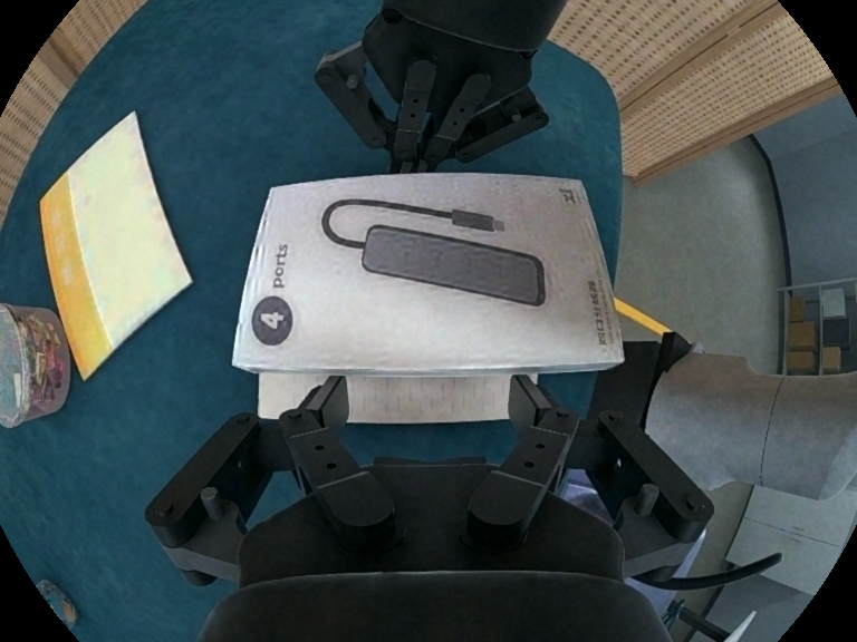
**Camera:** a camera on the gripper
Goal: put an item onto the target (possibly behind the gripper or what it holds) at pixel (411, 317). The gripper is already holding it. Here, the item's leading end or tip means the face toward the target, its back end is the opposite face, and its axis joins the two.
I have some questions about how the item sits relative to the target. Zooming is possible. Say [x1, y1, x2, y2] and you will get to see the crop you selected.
[220, 0, 740, 520]
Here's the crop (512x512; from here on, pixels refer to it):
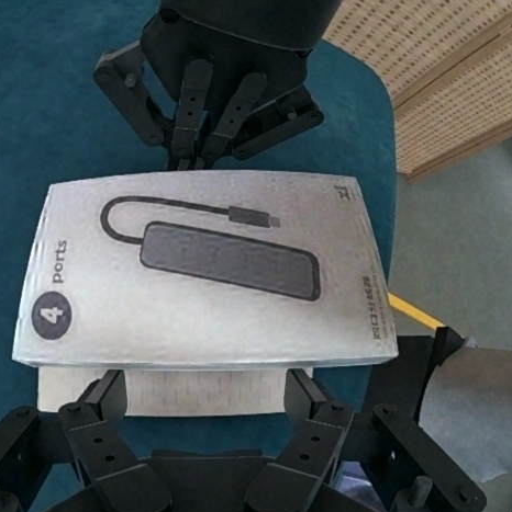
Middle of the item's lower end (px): (207, 270)
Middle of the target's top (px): (188, 312)
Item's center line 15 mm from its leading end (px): (207, 256)
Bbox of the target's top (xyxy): [37, 203, 314, 411]
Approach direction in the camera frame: [-0.25, 0.06, 0.97]
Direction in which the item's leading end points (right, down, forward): [0.02, 0.32, 0.95]
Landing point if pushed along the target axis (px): (188, 284)
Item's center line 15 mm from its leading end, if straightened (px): (215, 264)
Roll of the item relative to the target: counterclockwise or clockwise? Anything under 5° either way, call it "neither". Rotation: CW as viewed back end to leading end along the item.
neither
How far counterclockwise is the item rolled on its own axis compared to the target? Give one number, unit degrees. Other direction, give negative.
+1
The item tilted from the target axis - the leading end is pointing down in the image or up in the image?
Down
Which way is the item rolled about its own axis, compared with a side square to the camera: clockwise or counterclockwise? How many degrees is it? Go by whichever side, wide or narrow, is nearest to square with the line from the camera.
1° clockwise
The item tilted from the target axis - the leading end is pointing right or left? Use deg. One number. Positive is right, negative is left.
+15
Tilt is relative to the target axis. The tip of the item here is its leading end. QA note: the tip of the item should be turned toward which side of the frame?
Left
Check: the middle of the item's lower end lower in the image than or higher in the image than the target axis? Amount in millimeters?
19.8 mm higher
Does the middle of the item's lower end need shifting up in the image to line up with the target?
No
